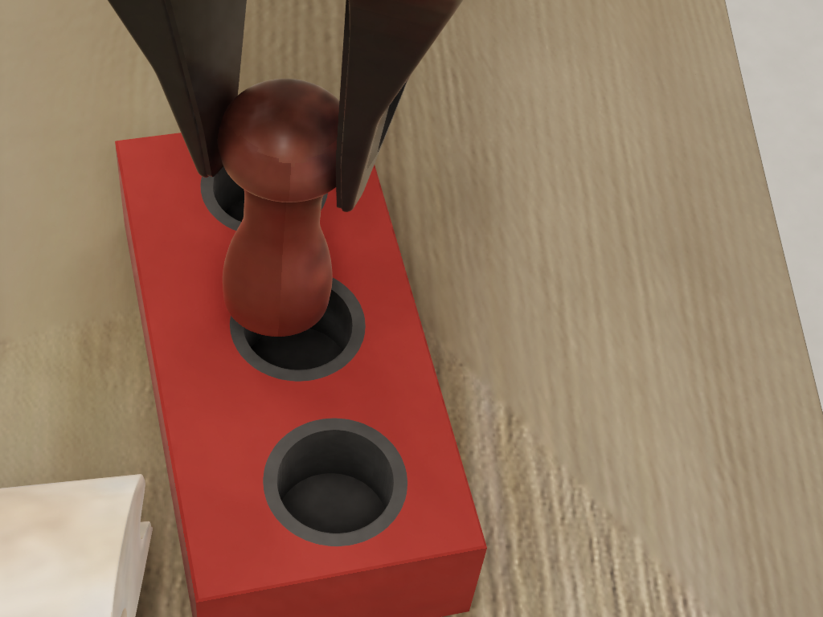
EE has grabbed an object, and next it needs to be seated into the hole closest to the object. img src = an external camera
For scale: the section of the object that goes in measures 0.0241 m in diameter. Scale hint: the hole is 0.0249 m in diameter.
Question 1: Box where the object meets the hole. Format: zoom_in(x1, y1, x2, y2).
zoom_in(130, 60, 500, 430)
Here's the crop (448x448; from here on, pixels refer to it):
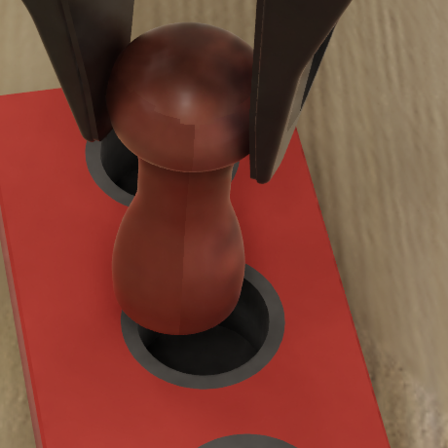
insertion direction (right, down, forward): [-0.08, 0.57, 0.82]
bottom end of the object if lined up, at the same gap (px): [204, 294]
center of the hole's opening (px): [203, 319]
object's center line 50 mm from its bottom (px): [190, 89]
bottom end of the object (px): [176, 288]
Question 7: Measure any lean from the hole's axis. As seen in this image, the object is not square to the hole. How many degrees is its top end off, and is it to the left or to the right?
2 degrees, to the right
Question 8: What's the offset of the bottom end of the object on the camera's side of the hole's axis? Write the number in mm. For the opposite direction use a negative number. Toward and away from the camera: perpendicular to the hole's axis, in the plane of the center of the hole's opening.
-1.3
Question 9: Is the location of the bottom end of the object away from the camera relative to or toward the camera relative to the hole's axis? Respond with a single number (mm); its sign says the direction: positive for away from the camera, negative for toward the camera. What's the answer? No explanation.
1.3
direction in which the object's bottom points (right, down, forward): [-0.11, 0.65, 0.75]
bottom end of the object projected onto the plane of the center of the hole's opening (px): [176, 313]
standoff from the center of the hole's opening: 8.2 mm
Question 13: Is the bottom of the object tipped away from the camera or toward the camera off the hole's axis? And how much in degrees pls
toward, 6°
